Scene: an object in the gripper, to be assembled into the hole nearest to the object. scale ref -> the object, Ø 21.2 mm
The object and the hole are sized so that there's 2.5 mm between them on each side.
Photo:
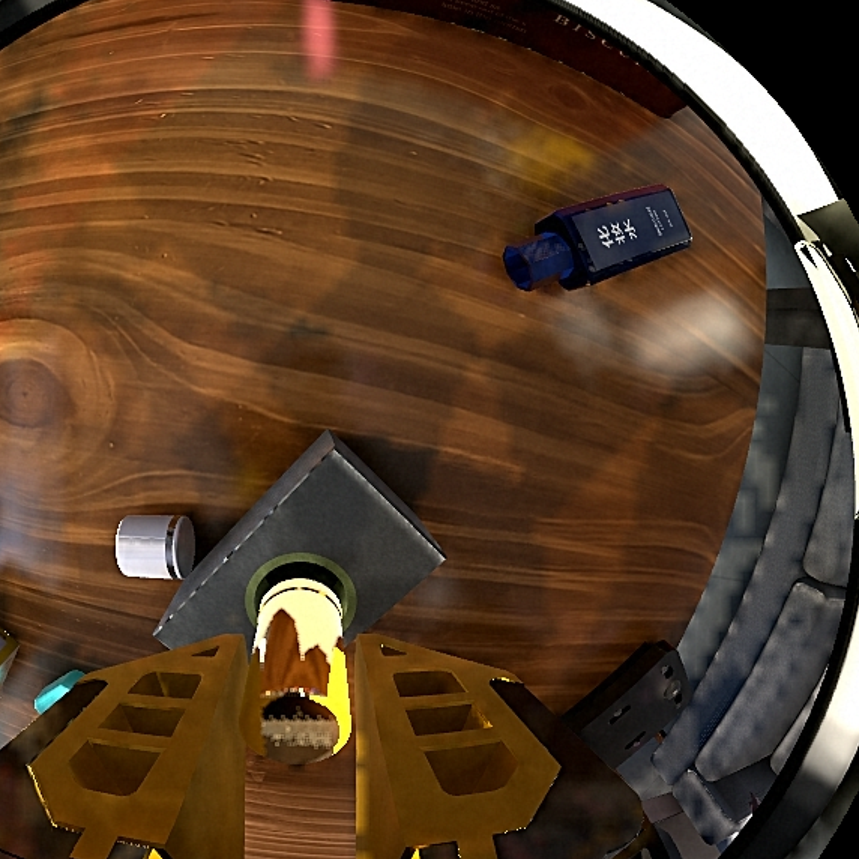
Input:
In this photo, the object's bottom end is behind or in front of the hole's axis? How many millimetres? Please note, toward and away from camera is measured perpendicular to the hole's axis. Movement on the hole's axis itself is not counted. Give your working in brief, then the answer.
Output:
Leading end at [300, 614], hole at [300, 603]
Gap along the axis ≈ 9.0 mm
Pushed straight in, it lands at [301, 597]
Its miss has a component of 6.1 px toward the viewer
Scale that way ≈ 3.1 px/mm
Offset = 6.1 / 3.1 = 2.0 mm
Answer: In front, 2.0 mm
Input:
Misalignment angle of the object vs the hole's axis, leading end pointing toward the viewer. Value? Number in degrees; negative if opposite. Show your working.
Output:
If it were straight, the object would be seen about 31° from end-on
It's seen about 32° from end-on
Its tail end leans 32 - 31 = 1° away from the viewer, so its leading end points toward the viewer
Answer: 1
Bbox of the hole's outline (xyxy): [254, 561, 347, 641]
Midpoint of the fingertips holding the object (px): [301, 648]
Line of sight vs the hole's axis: 30°
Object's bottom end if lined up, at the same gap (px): [300, 621]
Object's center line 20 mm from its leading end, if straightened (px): [299, 661]
